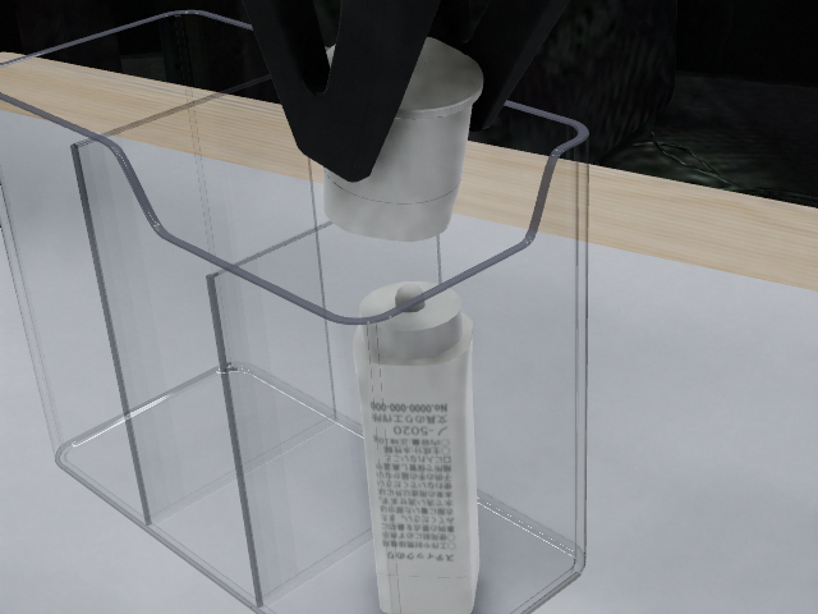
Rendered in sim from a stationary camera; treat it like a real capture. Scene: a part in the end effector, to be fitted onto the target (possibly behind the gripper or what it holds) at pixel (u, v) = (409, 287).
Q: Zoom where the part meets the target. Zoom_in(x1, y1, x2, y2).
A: zoom_in(270, 120, 580, 430)
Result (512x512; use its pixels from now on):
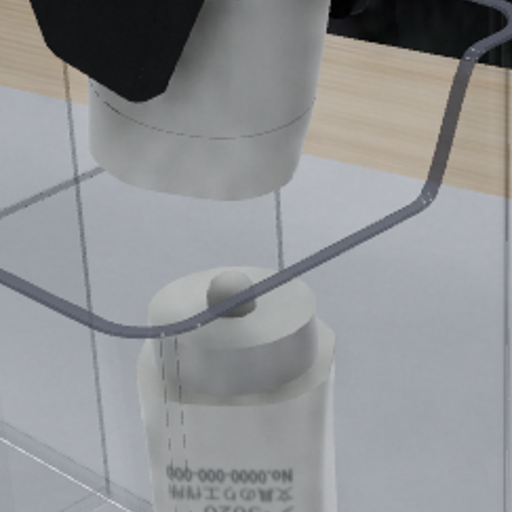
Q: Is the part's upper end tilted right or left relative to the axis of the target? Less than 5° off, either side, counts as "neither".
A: Right
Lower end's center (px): [197, 137]
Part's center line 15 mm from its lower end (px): [209, 14]
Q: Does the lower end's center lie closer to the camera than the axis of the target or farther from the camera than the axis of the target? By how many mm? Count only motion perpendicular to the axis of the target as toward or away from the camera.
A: Closer, 5.3 mm
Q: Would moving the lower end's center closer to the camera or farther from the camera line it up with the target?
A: Farther
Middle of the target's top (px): [230, 275]
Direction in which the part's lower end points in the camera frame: [-0.09, 0.79, 0.61]
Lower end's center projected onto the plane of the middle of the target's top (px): [209, 300]
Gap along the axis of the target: 19.6 mm
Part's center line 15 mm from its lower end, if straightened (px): [187, 4]
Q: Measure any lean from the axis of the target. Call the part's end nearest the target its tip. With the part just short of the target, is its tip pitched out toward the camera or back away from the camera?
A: Back away from the camera
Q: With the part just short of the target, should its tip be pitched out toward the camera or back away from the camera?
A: Out toward the camera
